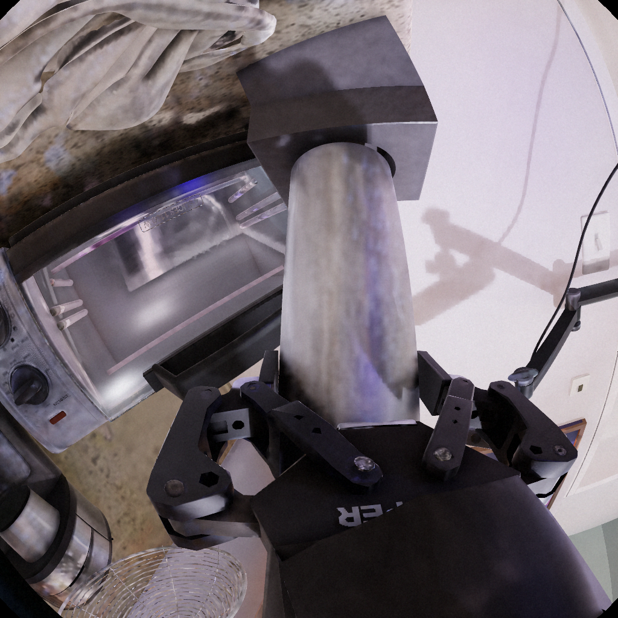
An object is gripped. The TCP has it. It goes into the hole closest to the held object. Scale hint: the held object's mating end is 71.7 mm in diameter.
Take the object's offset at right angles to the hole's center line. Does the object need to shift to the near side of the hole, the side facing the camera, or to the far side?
far
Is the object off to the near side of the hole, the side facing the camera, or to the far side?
near
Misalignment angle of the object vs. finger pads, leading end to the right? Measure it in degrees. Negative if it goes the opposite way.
-1
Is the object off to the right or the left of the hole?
It's off to the left.
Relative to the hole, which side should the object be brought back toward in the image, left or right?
Right
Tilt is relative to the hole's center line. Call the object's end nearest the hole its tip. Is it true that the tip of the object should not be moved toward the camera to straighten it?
No
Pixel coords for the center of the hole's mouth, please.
(347, 173)
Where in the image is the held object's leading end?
(340, 176)
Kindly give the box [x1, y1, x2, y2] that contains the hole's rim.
[297, 141, 395, 197]
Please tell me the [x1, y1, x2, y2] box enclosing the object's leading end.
[291, 141, 390, 204]
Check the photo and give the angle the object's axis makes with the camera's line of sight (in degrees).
50
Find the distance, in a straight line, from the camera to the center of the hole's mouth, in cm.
22.4 cm
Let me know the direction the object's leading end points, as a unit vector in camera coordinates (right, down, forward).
[0.00, -0.97, 0.24]
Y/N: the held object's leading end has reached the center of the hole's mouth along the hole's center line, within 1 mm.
no
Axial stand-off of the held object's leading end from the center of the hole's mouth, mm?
8.1 mm
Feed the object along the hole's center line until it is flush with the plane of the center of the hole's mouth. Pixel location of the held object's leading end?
(340, 167)
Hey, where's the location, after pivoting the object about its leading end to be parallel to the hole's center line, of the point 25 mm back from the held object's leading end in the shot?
(343, 206)
